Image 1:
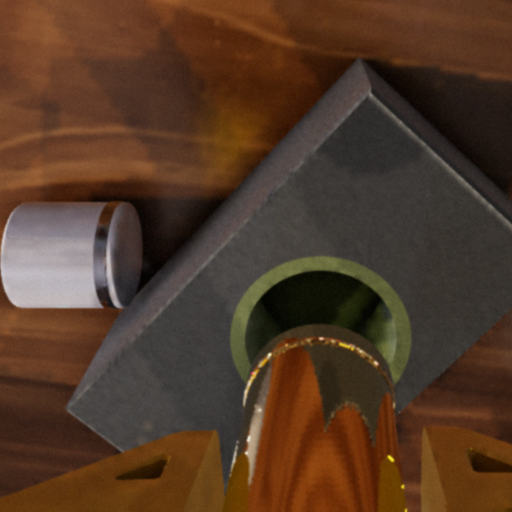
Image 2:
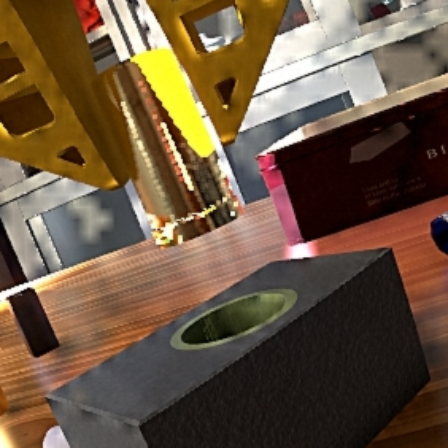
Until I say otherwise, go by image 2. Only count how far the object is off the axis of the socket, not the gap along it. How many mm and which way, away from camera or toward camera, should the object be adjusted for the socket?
3.5 mm toward the camera.
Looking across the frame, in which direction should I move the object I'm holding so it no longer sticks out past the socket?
To the left.
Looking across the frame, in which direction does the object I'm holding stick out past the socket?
To the right.
